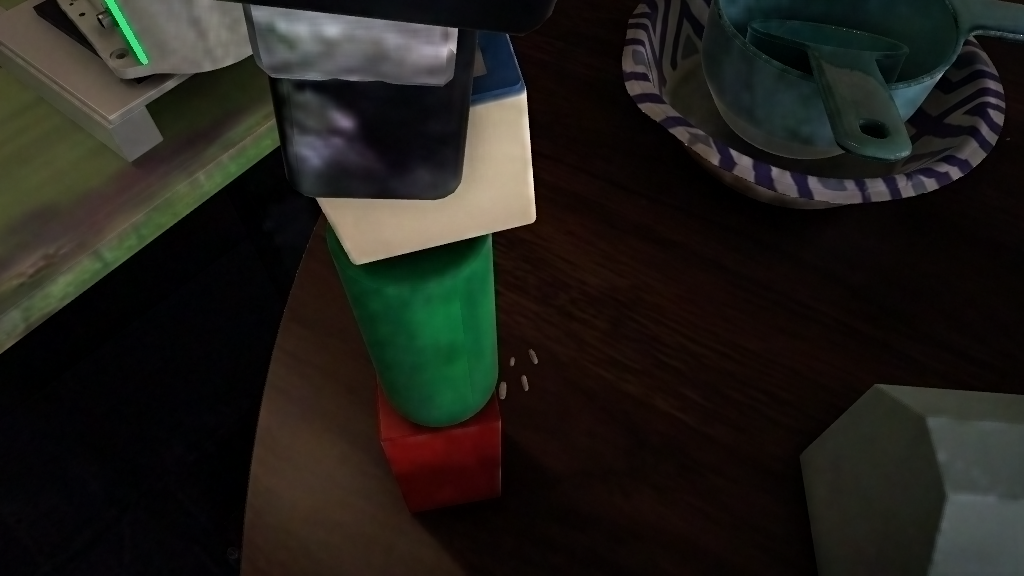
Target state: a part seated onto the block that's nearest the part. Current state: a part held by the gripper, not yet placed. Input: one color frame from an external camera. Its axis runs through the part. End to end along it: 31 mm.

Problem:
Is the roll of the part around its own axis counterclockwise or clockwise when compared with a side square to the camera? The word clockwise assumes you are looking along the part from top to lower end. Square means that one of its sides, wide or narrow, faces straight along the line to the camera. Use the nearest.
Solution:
Clockwise
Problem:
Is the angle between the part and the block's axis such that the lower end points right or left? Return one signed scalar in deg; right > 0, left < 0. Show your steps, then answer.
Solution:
Lower end at [429, 173]
10 mm back along its center line: [418, 134]
If it were straight, that would be at [424, 129]
The difference has a component of 6.5 px left
At about 6.3 px/mm, that's 6.5 / 6.3 = 1.0 mm
Its top leans asin(1.0 / 10) = 6° that way, so its lower end points right
Answer: 6
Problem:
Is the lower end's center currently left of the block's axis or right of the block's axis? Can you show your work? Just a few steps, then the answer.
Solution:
Lower end at [429, 173], block at [408, 218]
Gap along the axis ≈ 4.9 mm
Pushed straight on, it lands at [432, 192]
Its miss has a component of 27.4 px right
Scale that way ≈ 5.73 px/mm
Offset = 27.4 / 5.73 = 4.8 mm
Answer: Right
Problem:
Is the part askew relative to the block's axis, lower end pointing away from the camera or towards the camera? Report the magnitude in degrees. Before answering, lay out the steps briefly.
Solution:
If it were straight, the part would be seen about 43° from end-on
It's seen about 39° from end-on
Its top leans 43 - 39 = 4° towards the camera, so its lower end points away from the camera
Answer: Away, 4 degrees
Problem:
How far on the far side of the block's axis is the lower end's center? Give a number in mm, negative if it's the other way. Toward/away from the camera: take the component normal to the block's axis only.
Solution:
5.2
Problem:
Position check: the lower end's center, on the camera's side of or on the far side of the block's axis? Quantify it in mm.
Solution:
Far side, 5.2 mm
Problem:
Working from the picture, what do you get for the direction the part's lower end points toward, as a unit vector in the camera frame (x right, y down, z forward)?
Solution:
[0.08, 0.46, 0.88]
